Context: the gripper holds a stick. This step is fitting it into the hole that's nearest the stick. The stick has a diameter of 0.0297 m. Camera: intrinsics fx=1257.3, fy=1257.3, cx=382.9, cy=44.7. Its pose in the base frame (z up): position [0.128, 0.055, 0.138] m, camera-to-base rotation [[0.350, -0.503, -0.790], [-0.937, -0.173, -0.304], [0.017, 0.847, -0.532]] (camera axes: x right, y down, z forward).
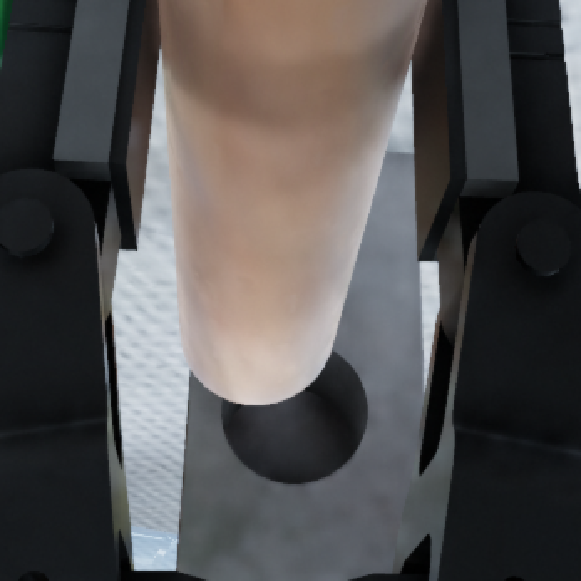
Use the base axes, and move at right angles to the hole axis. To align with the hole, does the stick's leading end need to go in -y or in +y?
-y
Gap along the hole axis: 24.1 mm
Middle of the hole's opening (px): (295, 409)
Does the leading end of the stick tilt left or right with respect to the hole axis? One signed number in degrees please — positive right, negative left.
0
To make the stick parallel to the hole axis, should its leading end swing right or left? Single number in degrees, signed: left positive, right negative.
0
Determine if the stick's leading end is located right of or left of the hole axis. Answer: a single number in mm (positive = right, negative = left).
-9.6
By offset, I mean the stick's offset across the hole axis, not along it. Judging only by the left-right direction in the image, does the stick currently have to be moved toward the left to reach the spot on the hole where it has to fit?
No
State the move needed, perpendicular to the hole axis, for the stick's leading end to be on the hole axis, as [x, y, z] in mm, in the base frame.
[2.1, -8.6, 8.0]
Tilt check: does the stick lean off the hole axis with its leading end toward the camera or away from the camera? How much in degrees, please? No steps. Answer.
1° away
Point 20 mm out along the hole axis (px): (300, 380)
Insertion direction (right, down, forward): [-0.11, 0.53, 0.84]
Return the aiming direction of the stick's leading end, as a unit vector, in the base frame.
[-0.97, -0.24, -0.03]
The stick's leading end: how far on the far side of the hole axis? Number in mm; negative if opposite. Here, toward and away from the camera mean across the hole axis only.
+7.0
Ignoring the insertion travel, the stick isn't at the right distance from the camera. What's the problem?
It's too far from the camera.
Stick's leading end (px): (257, 333)
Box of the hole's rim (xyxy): [221, 340, 367, 483]
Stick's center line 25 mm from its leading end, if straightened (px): (261, 286)
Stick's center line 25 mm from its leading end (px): (261, 289)
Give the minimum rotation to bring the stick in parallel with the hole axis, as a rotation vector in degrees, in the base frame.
[0, 1, 0]
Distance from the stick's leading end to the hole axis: 11.9 mm
